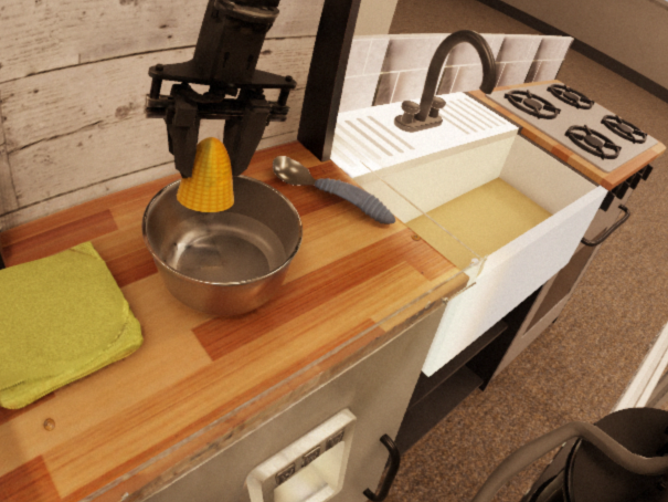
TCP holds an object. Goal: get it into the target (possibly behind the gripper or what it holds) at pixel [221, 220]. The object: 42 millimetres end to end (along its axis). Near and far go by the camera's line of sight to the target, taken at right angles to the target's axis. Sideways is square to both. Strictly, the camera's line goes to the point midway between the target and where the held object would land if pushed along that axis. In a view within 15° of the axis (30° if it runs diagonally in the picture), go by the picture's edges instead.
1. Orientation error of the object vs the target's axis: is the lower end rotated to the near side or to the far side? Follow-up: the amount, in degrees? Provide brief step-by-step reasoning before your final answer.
If it were straight, the object would be seen about 53° from end-on
It's seen about 64° from end-on
Its upper end leans 64 - 53 = 11° to the far side, so its lower end points to the near side
Final answer: Near side, 11°
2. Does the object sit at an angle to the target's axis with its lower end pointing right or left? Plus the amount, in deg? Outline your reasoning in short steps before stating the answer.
Lower end at (205, 197)
30 mm back along its center line: (210, 155)
If it were straight, that would be at (205, 159)
The difference has a component of 4.5 px right
At about 1.49 px/mm, that's 4.5 / 1.49 = 3.0 mm
Its upper end leans asin(3.0 / 30) = 6° that way, so its lower end points left
Final answer: Left, 6°
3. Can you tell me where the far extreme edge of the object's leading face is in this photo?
(205, 184)
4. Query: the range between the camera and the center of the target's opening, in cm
35.4 cm
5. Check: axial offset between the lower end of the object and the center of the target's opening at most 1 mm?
No
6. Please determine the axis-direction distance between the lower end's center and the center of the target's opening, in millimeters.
17.8 mm
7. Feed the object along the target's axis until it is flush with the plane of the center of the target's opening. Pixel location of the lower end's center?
(205, 218)
